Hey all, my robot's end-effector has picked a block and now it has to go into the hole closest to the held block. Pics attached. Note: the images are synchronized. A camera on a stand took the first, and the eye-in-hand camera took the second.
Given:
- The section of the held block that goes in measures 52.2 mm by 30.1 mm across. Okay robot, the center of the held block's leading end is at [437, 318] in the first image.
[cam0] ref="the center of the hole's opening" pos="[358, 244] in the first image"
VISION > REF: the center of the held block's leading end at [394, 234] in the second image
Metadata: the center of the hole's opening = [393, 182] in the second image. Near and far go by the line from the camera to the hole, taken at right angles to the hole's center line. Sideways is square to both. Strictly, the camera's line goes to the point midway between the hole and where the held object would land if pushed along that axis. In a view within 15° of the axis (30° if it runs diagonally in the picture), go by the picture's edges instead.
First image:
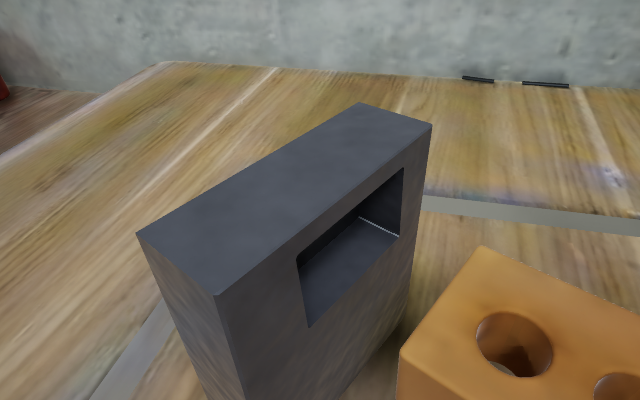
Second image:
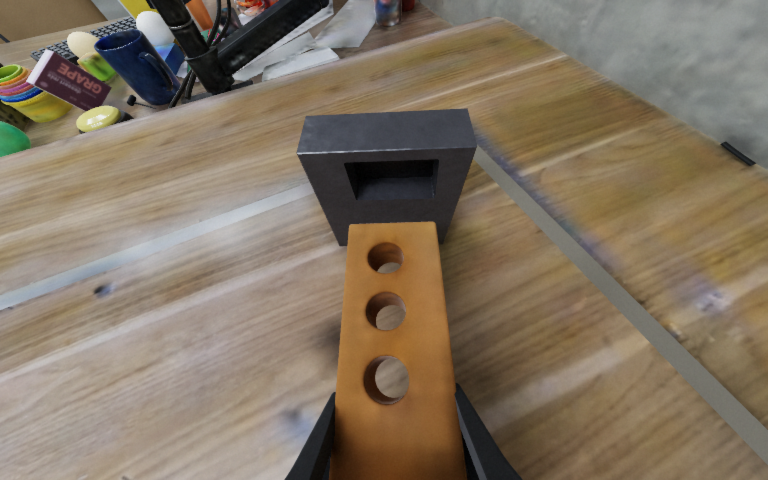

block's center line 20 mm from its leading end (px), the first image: [500, 355]
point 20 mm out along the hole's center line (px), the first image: [410, 272]
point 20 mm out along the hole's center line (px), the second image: [393, 207]
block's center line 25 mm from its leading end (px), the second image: [394, 272]
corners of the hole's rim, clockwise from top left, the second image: [343, 162], [442, 159], [434, 198], [353, 200]
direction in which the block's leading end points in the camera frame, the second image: [0.01, -0.88, 0.47]
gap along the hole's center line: 31 mm
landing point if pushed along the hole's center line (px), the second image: [393, 195]
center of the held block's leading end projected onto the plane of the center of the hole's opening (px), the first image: [357, 271]

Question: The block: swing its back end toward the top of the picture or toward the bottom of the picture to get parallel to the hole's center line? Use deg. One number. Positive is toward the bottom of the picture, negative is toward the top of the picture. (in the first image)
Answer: -1

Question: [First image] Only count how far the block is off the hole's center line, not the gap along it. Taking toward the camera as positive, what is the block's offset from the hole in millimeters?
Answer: -11 mm

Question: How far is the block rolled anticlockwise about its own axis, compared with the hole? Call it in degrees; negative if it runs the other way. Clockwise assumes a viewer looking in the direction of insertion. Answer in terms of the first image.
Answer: 1

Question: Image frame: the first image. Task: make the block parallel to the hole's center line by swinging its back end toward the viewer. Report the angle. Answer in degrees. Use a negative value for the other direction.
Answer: 0

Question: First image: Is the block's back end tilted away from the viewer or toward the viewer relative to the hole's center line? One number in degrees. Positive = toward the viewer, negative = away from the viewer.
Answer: 0
